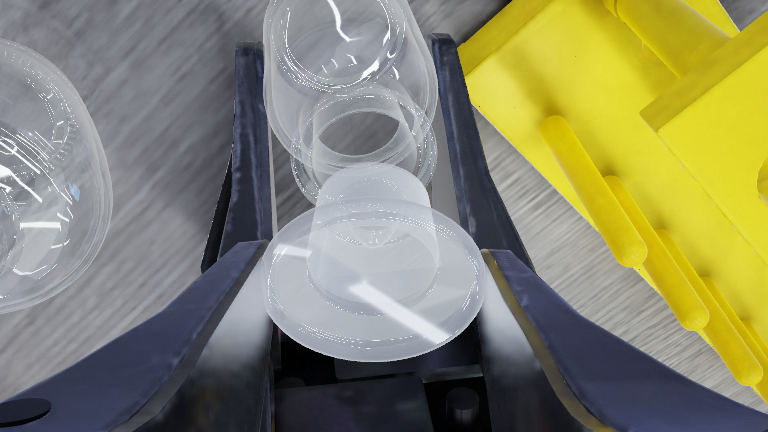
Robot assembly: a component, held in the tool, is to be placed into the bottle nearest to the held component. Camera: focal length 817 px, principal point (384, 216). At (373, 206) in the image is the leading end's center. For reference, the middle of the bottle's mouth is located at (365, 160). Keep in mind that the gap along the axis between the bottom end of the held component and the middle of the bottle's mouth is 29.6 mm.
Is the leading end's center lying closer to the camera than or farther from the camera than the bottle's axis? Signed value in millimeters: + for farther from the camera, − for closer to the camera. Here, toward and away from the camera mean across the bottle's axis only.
-7
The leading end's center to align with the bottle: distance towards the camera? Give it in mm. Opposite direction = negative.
-7
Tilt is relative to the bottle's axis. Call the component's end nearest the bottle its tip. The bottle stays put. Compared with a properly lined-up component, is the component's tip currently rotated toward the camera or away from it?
The tip is rotated 7° toward the camera.
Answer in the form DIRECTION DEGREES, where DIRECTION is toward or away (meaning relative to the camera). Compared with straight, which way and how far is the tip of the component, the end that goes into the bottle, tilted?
toward 7
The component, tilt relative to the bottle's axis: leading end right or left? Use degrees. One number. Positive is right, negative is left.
8
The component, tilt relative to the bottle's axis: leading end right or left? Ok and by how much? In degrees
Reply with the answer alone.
right, 8°
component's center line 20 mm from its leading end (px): (372, 284)
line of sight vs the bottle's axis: 31°
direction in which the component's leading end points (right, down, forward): [-0.01, -0.68, 0.74]
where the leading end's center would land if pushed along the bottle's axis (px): (357, 131)
